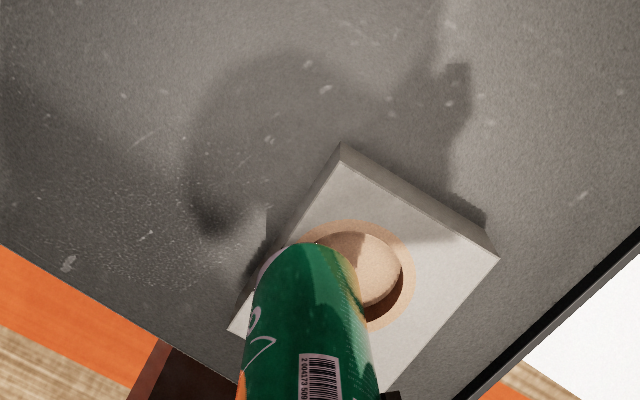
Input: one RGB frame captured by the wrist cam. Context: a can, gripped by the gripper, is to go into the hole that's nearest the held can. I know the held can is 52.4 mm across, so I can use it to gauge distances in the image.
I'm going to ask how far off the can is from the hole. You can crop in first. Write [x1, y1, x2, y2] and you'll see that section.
[150, 110, 440, 400]
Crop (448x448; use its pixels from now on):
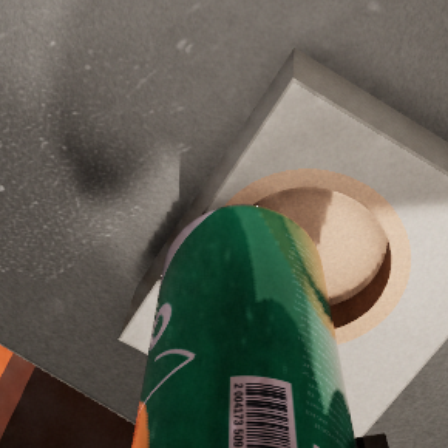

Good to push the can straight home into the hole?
Not yet. Tilt the can's back end 4.1° left, pivoting on its leading end. Move the can 2.2 cm right. Then slide it straight in.

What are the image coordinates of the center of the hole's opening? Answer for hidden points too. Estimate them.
x=307, y=262

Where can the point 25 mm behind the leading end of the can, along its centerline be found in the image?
x=243, y=306

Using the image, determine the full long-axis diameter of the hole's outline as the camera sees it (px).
167

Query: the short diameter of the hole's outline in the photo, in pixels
145

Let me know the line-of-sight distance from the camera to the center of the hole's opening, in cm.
28.2 cm

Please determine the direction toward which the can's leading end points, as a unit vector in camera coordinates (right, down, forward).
[-0.03, -0.35, 0.93]

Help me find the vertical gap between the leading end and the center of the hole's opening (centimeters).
0.3

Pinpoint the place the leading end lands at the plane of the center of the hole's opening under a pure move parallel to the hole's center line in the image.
x=243, y=261
